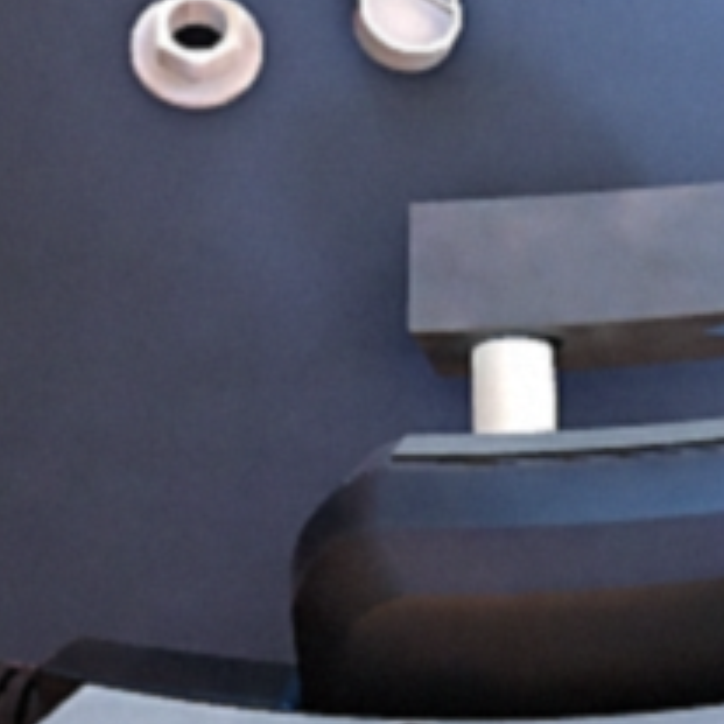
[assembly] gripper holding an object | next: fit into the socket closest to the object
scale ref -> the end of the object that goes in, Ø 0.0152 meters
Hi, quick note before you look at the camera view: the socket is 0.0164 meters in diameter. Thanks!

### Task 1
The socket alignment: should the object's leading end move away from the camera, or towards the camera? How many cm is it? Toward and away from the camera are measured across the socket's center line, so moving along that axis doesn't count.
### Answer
Hard to tell from this view: probably between 0.20 cm towards and 1.00 cm away. A closer look or another angle would help.

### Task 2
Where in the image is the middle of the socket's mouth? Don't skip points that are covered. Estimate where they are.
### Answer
(523, 345)

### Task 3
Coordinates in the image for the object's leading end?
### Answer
(512, 347)

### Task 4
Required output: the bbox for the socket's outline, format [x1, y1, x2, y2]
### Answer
[481, 334, 564, 356]

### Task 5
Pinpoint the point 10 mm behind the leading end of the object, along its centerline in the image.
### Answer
(513, 397)

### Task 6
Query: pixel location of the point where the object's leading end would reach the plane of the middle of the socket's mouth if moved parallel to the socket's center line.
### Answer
(511, 339)
